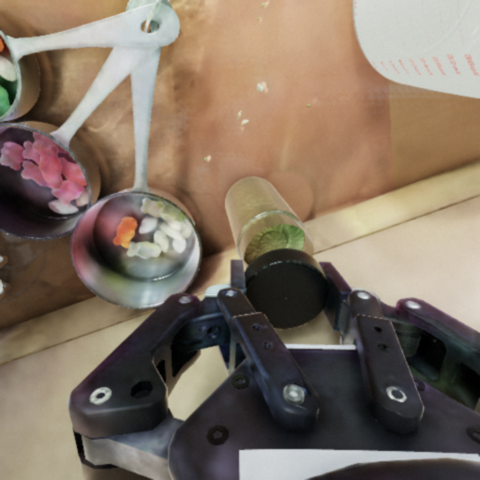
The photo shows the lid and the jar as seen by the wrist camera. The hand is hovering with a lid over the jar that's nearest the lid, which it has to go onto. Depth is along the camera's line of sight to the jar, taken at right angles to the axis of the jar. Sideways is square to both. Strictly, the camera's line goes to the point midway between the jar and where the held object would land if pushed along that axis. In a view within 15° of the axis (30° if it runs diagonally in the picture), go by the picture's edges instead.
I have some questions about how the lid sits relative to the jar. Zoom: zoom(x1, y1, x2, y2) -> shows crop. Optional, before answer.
zoom(170, 190, 350, 370)
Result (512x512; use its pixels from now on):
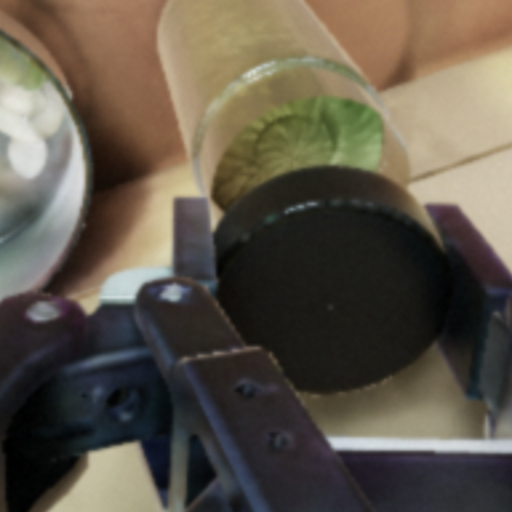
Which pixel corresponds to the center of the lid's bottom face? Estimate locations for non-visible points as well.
[320, 264]
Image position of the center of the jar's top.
[295, 157]
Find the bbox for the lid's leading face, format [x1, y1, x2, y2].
[204, 164, 437, 352]
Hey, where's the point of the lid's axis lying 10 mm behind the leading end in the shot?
[328, 298]
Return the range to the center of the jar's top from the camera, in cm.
17.4 cm
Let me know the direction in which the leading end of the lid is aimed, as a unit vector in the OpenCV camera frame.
[-0.02, -0.48, 0.88]
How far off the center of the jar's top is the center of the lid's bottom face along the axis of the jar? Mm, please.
21.4 mm
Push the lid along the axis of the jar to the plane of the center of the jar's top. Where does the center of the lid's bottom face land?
[293, 206]
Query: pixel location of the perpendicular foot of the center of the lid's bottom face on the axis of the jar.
[323, 212]
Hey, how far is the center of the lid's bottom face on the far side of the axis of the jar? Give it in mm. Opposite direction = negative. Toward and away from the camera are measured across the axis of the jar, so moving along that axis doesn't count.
11.0
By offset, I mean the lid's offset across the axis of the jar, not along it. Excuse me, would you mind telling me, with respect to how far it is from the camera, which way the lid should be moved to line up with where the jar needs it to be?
Nearer the camera
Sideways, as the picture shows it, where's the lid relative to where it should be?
Too far left
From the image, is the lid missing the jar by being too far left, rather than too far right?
Yes
